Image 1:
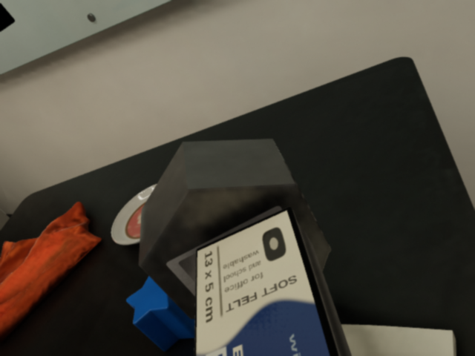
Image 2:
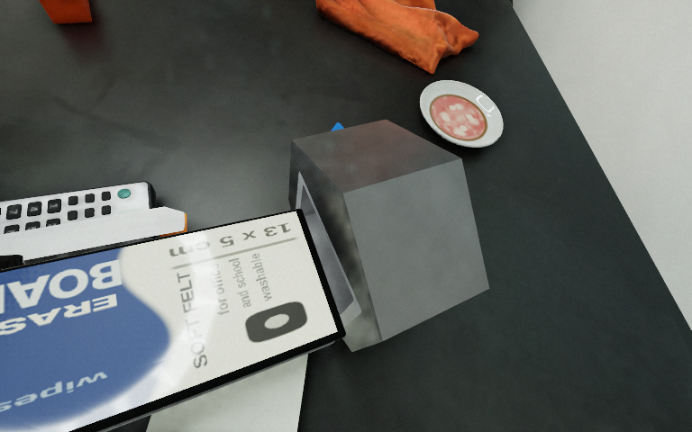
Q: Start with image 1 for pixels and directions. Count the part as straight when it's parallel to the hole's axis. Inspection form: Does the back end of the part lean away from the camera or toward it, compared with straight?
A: The back end leans 3° toward the camera.

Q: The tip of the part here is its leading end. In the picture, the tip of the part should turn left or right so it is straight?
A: left

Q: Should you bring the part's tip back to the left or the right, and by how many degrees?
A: The left, 4°

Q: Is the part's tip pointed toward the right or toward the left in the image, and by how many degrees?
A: Toward the right, 4°

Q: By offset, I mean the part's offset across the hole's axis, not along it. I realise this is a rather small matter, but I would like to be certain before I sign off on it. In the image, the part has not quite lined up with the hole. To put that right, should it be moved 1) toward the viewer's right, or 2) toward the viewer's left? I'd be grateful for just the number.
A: 2

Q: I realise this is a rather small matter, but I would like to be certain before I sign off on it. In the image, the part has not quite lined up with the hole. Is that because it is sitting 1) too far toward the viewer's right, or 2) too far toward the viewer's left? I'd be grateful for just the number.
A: 1

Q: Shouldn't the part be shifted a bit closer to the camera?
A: No

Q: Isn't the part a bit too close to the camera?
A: Yes
